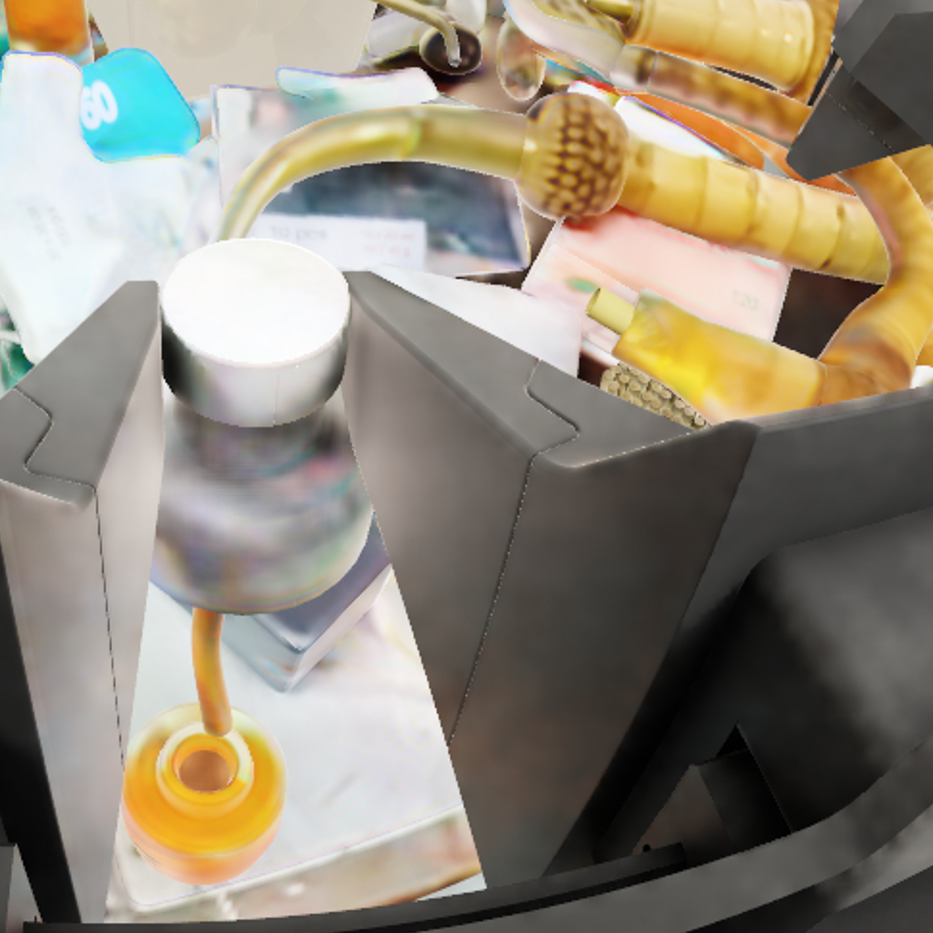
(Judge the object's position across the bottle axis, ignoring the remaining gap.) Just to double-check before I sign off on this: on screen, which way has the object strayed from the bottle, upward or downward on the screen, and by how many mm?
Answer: Upward, 7 mm
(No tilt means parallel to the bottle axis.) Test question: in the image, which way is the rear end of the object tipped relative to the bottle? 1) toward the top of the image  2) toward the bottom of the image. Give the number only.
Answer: 1
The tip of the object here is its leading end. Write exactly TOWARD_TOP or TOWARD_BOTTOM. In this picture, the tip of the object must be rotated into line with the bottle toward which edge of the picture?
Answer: TOWARD_TOP
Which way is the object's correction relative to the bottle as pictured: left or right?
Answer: Left
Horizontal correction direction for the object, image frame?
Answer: left
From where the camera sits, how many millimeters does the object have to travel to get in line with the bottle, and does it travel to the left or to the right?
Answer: 3 mm, to the left
